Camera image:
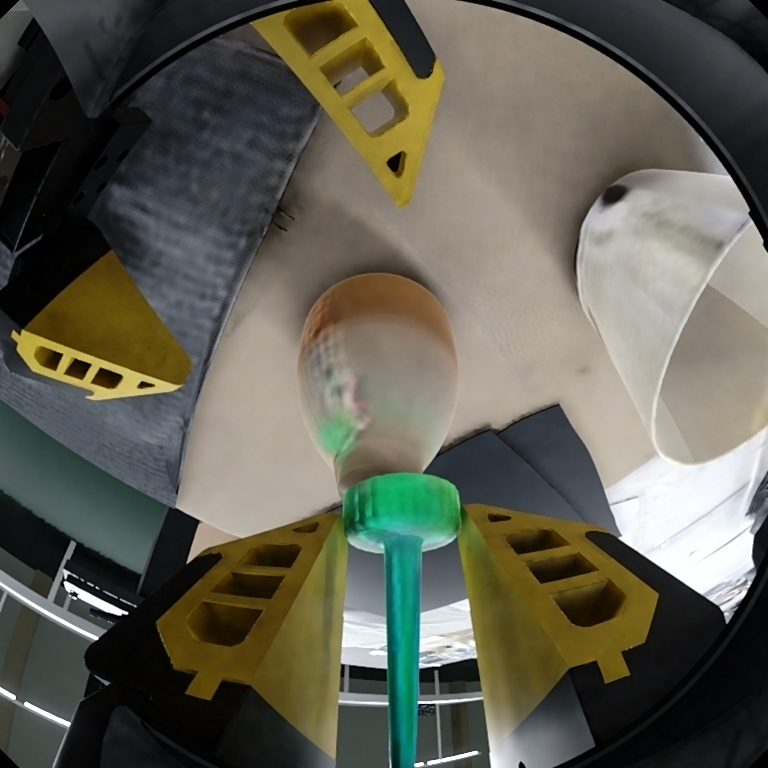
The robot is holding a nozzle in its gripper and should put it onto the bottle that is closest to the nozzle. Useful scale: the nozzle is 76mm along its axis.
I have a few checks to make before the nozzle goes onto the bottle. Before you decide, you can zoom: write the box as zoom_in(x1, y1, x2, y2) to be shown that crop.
zoom_in(90, 318, 540, 768)
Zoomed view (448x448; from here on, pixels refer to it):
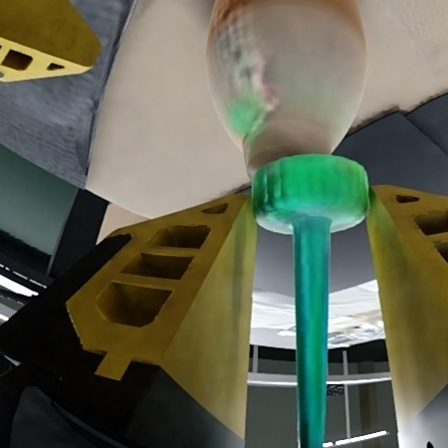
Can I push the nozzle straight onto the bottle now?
No. Tilt the nozzle's tail end 10 degrees toward the camera, pivoting on its leading end. Shift the nozzle 6.2 mm left and 2.5 mm away from the camera. Then slide it straight on.
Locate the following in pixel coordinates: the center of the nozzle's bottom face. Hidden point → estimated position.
[309, 179]
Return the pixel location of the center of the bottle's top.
[287, 172]
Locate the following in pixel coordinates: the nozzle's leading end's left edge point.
[252, 180]
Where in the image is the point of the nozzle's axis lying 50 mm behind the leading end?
[317, 361]
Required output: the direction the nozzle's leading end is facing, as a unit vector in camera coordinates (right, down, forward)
[-0.02, -0.74, 0.67]
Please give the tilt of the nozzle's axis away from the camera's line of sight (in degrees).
66 degrees
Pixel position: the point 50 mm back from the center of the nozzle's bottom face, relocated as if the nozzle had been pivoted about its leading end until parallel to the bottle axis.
[316, 361]
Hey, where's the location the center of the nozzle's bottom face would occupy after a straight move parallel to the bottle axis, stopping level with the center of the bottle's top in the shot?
[308, 167]
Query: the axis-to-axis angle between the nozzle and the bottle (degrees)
10 degrees
